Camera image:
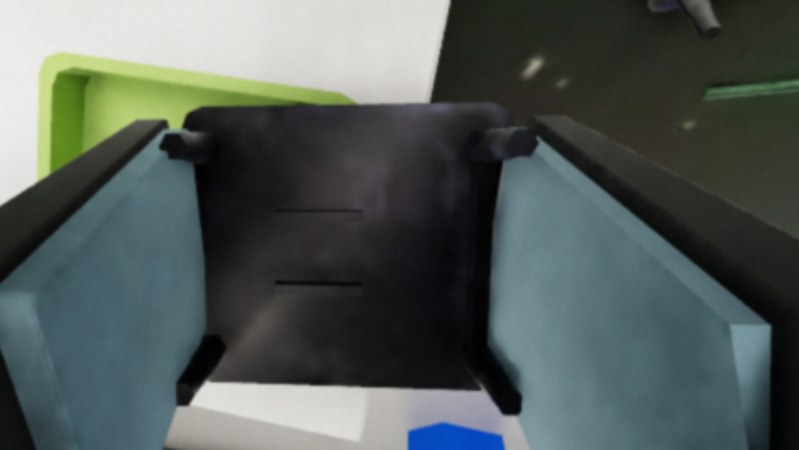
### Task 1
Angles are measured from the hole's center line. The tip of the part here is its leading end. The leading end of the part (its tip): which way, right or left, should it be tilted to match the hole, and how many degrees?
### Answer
Right, 3°
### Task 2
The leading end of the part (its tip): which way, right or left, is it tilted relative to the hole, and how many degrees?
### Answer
Left, 3°
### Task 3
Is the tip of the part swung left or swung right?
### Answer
It's swung left.
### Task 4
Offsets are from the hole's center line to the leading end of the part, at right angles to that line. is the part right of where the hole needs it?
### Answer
yes
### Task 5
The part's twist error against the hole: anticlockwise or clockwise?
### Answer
The twist error is anticlockwise.
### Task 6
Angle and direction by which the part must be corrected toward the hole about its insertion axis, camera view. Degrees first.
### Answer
9° clockwise
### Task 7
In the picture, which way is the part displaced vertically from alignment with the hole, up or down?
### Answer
Down
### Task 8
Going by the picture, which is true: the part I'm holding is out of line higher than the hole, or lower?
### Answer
lower
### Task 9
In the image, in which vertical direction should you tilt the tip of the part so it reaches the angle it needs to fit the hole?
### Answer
Up
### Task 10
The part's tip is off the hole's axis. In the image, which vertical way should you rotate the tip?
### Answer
Up
